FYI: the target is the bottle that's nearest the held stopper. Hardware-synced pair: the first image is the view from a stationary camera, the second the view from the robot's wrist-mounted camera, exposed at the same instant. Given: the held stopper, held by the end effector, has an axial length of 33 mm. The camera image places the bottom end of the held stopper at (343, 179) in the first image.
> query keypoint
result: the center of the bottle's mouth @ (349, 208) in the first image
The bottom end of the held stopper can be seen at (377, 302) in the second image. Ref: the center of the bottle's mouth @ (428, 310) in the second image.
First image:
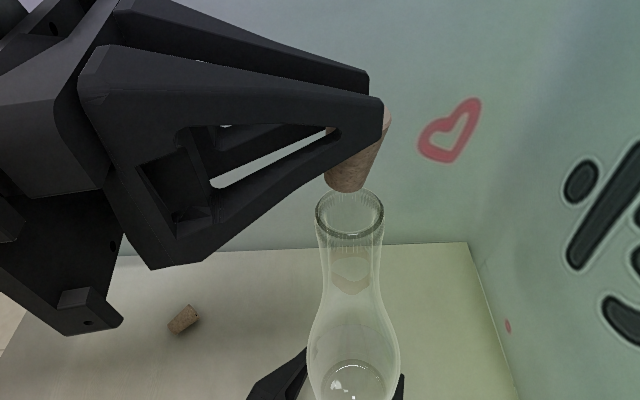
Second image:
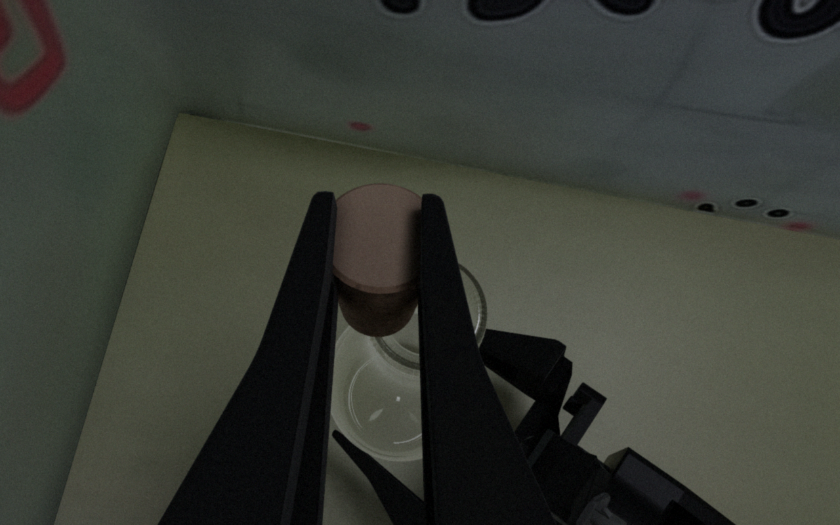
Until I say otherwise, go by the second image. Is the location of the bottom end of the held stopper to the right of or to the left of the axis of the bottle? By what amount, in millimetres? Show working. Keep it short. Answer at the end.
Lower end at (377, 302), bottle at (428, 310)
Gap along the axis ≈ 5.0 mm
Pushed straight in, it lands at (377, 306)
Its miss has a component of 50.8 px left
Scale that way ≈ 4.33 px/mm
Offset = 50.8 / 4.33 = 11.7 mm
Answer: left, 11.7 mm
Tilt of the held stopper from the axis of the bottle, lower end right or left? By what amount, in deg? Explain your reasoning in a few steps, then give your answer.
Lower end at (377, 302)
30 mm back along its center line: (380, 242)
If it were straight, that would be at (376, 272)
The difference has a component of 3.8 px right
At about 5.4 px/mm, that's 3.8 / 5.4 = 0.7 mm
Its rear end leans asin(0.7 / 30) = 1° that way, so its lower end points left
Answer: left, 1 degree
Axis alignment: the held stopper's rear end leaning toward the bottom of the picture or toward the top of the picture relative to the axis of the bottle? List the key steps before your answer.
Lower end at (377, 302)
30 mm back along its center line: (380, 242)
If it were straight, that would be at (376, 272)
The difference has a component of 30.5 px toward the top of the picture
At about 5.23 px/mm, that's 30.5 / 5.23 = 5.8 mm
Its rear end leans asin(5.8 / 30) = 11° that way, so its lower end points toward the bottom of the picture
Answer: up
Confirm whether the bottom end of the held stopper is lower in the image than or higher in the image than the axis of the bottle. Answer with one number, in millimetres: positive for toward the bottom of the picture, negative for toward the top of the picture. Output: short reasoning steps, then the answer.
Lower end at (377, 302), bottle at (428, 310)
Gap along the axis ≈ 5.0 mm
Pushed straight in, it lands at (377, 306)
Its miss has a component of 3.0 px toward the top of the picture
Scale that way ≈ 4.27 px/mm
Offset = 3.0 / 4.27 = 0.7 mm
Answer: -0.7
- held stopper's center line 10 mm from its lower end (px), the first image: (348, 161)
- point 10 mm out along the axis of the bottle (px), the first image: (348, 192)
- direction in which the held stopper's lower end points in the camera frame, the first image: [-0.11, 0.67, 0.74]
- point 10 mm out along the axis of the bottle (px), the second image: (431, 302)
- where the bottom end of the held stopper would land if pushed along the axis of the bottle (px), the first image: (344, 187)
